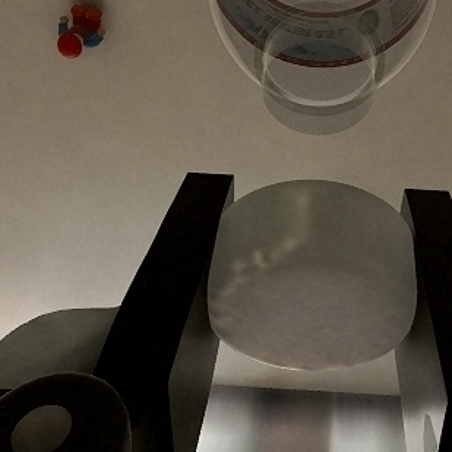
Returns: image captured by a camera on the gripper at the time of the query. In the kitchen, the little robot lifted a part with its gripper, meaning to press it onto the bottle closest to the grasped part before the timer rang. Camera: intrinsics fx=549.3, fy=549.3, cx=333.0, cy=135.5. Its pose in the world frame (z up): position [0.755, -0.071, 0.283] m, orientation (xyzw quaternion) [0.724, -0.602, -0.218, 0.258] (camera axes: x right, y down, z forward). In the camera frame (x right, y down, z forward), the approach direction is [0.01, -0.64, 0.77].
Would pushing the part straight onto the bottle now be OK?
Yes. It's lined up and straight, so slide it straight on.
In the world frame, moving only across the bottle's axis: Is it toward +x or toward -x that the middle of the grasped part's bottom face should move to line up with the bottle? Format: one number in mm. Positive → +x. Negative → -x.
0.5
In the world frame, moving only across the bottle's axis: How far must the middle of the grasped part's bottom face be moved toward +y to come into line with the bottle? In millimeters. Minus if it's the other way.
0.4
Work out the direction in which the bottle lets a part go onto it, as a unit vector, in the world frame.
[0.00, 0.00, -1.00]
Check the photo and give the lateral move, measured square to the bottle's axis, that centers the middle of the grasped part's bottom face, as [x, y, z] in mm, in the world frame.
[0.5, 0.4, 0.0]
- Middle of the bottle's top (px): (318, 91)
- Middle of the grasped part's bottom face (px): (313, 248)
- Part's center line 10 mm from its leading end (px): (310, 310)
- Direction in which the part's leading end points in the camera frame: [0.02, -0.63, 0.77]
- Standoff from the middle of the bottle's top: 38.5 mm
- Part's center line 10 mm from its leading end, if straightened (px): (310, 310)
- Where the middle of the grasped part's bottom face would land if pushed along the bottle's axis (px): (320, 93)
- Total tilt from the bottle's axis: 1°
